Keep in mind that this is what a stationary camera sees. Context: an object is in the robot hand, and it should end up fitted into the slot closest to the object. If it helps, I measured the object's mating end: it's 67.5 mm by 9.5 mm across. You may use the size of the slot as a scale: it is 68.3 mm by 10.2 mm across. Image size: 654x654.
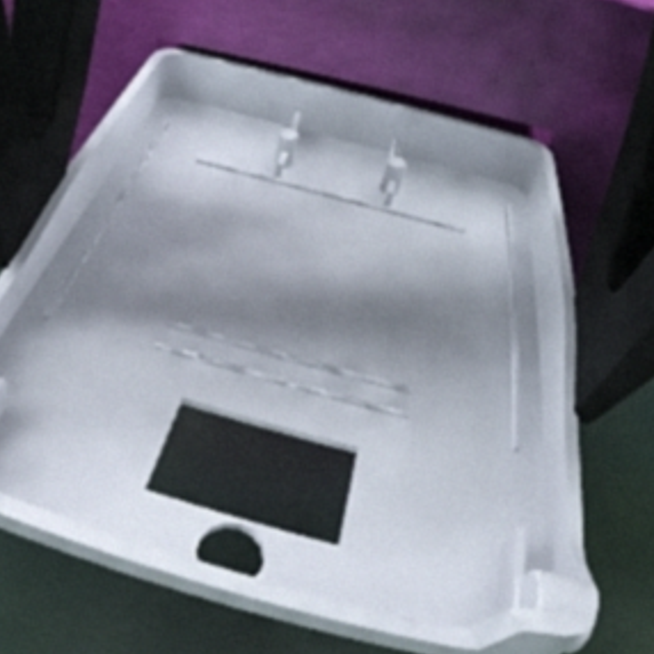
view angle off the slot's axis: 31°
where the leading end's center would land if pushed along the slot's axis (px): (350, 113)
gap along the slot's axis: 0.9 mm
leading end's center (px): (350, 115)
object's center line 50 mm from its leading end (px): (301, 313)
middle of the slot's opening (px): (349, 108)
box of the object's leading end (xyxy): [158, 44, 546, 188]

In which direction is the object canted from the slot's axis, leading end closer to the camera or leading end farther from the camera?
farther

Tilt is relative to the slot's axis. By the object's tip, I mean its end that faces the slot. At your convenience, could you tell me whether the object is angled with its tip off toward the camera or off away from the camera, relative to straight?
Away
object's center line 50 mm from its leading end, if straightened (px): (295, 332)

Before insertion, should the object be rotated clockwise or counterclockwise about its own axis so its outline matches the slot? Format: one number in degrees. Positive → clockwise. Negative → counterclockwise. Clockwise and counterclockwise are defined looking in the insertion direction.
-1
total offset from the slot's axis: 0.9 mm
